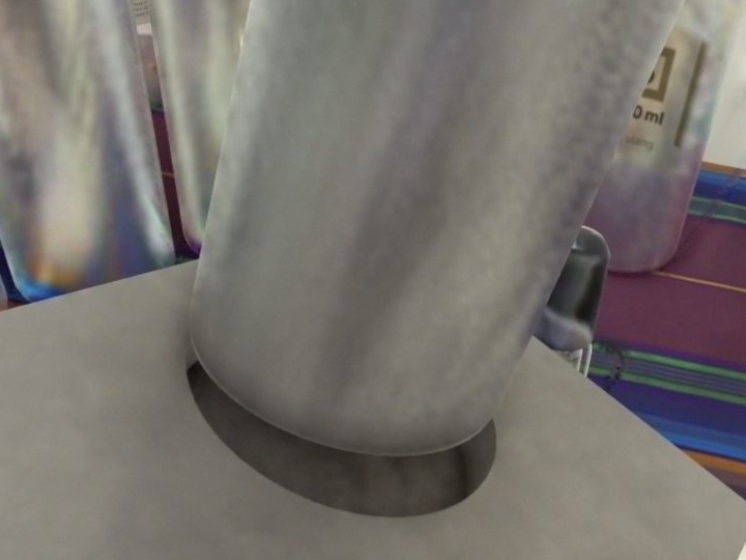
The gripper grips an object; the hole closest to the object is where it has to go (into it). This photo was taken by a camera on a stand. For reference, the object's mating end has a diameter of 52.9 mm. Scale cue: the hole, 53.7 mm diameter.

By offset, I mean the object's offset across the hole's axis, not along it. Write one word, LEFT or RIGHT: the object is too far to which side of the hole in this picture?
LEFT
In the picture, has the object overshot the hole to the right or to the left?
It has overshot to the left.
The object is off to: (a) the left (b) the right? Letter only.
a
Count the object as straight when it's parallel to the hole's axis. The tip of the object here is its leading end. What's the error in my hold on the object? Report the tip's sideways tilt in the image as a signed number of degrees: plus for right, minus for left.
6°
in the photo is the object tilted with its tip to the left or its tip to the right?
right
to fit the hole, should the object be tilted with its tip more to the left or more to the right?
left
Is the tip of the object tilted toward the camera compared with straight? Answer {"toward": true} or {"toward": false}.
{"toward": true}
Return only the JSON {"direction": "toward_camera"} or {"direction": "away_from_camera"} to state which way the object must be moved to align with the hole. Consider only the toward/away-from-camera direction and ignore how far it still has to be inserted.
{"direction": "toward_camera"}
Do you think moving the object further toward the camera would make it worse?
No
